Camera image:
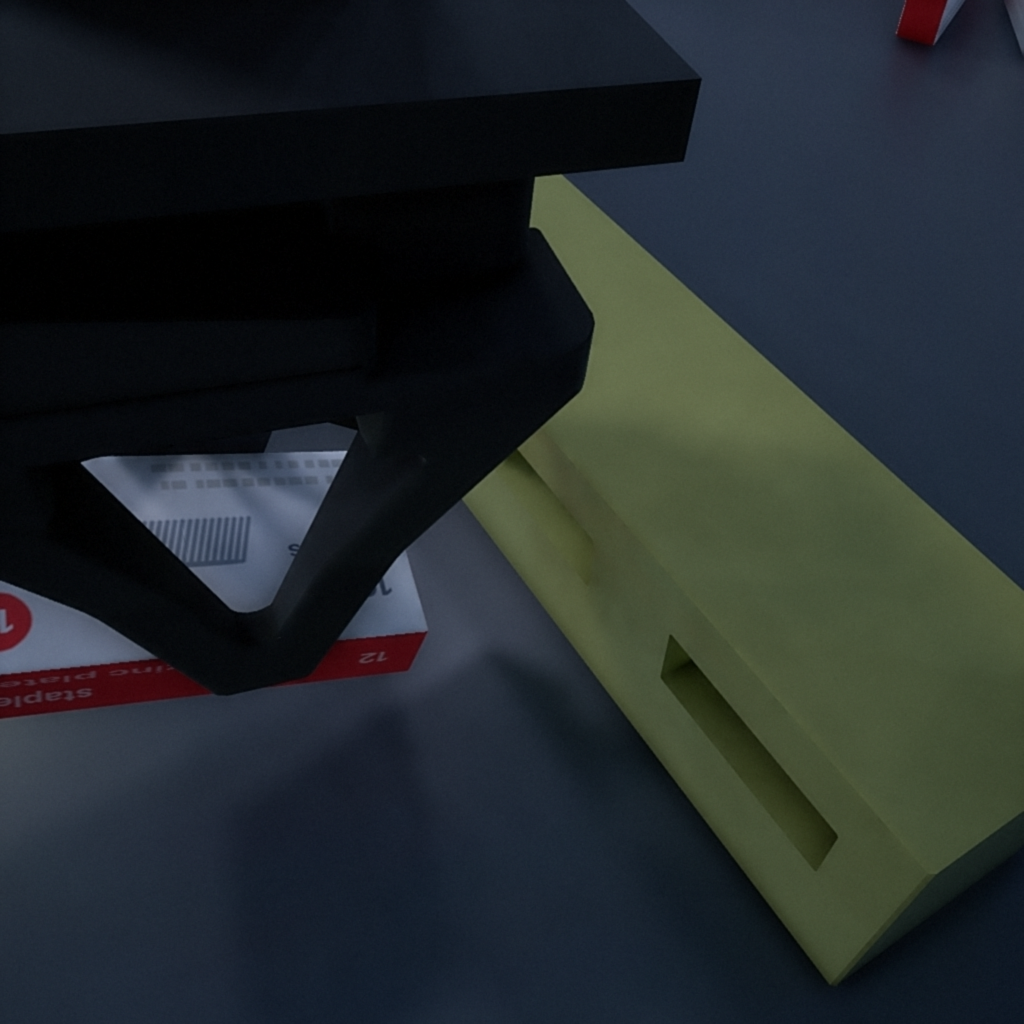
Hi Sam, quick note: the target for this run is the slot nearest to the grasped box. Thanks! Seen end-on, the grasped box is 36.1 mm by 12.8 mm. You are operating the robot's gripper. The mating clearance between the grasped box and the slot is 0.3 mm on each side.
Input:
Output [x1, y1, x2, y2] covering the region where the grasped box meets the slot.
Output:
[110, 310, 700, 900]
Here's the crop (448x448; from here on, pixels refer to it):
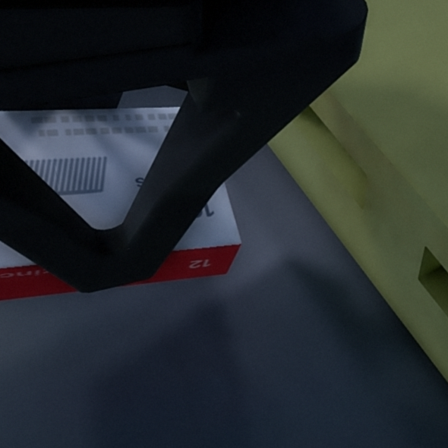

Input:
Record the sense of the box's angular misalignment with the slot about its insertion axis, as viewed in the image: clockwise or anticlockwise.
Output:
clockwise

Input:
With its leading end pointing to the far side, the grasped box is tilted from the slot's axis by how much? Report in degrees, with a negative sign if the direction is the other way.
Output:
8

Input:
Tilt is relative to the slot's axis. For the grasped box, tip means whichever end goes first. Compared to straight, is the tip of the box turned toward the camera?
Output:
No

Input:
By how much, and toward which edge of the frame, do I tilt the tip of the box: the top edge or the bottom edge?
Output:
21° toward the top edge

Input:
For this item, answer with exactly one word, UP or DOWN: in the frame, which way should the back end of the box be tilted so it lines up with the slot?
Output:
DOWN

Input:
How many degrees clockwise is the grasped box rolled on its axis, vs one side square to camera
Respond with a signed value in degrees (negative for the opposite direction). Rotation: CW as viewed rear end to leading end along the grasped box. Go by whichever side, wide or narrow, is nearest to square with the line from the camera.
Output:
-33

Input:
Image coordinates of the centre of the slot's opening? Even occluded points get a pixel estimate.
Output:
(320, 138)

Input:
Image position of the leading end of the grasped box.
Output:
(215, 188)

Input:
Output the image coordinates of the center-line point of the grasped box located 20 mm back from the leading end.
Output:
(123, 194)

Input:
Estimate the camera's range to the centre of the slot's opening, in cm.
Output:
18.3 cm

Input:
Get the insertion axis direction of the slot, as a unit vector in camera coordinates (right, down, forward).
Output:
[0.85, -0.41, 0.33]

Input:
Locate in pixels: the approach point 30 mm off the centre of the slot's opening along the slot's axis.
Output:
(203, 194)

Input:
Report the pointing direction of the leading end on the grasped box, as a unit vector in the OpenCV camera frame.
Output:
[0.91, -0.05, 0.42]

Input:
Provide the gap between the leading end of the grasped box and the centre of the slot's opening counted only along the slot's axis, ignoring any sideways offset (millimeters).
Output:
27 mm
